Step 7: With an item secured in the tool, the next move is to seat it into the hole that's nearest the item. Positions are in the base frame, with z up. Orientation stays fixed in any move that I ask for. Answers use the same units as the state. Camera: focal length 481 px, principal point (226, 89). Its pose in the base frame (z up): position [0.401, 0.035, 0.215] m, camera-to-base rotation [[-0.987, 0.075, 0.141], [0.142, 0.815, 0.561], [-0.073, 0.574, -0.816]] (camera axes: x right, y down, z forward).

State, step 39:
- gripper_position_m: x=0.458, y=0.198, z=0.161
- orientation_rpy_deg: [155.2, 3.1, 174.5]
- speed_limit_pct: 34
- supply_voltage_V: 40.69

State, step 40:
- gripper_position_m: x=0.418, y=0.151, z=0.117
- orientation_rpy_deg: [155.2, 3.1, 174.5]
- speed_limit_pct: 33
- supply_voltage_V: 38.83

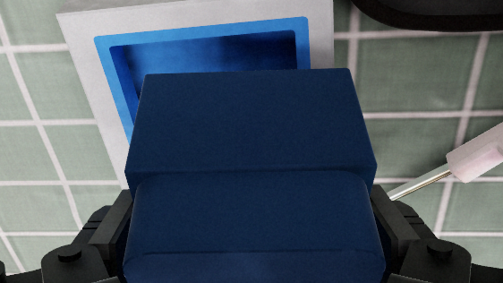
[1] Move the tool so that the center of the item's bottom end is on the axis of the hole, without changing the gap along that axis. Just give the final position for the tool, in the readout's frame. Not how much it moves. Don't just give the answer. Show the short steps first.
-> Now at x=0.418, y=0.151, z=0.117
Move by x=0.013, y=-0.002, z=0.000
x: 0.418 + 0.013 = 0.431
y: 0.151 - 0.002 = 0.149
z: 0.117 + 0.000 = 0.117
Answer: x=0.431, y=0.149, z=0.117
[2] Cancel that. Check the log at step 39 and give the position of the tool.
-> x=0.458, y=0.198, z=0.161
